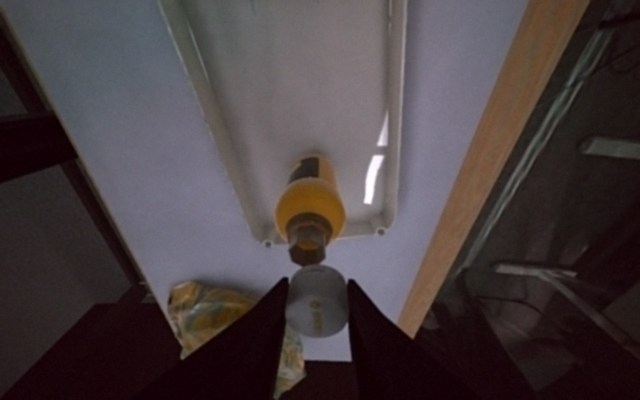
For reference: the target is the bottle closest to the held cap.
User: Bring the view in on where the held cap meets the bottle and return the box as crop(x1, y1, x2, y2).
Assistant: crop(250, 190, 390, 330)
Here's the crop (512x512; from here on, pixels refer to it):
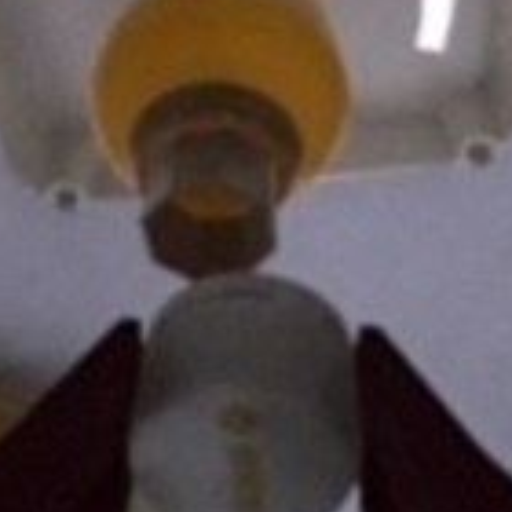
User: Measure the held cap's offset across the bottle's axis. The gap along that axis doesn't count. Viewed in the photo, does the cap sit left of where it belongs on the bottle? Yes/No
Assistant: No
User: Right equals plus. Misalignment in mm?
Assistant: 7.3 mm
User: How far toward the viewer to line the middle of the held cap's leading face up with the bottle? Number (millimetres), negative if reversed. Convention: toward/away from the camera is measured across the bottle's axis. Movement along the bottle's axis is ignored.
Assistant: -3.9
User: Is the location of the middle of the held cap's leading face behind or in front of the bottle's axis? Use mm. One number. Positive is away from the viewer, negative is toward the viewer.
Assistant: -3.9
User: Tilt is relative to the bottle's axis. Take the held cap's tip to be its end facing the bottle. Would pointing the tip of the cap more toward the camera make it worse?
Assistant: No
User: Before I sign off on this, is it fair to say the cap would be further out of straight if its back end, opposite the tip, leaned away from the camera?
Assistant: No
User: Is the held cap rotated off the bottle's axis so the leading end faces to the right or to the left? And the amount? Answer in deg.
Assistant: 1 degree right
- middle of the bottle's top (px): [209, 236]
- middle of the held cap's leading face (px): [248, 352]
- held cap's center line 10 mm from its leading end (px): [246, 409]
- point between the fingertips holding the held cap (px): [249, 355]
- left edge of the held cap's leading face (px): [144, 346]
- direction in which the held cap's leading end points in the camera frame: [0.02, -0.42, 0.91]
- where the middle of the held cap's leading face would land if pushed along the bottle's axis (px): [250, 221]
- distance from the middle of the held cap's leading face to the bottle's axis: 8.3 mm
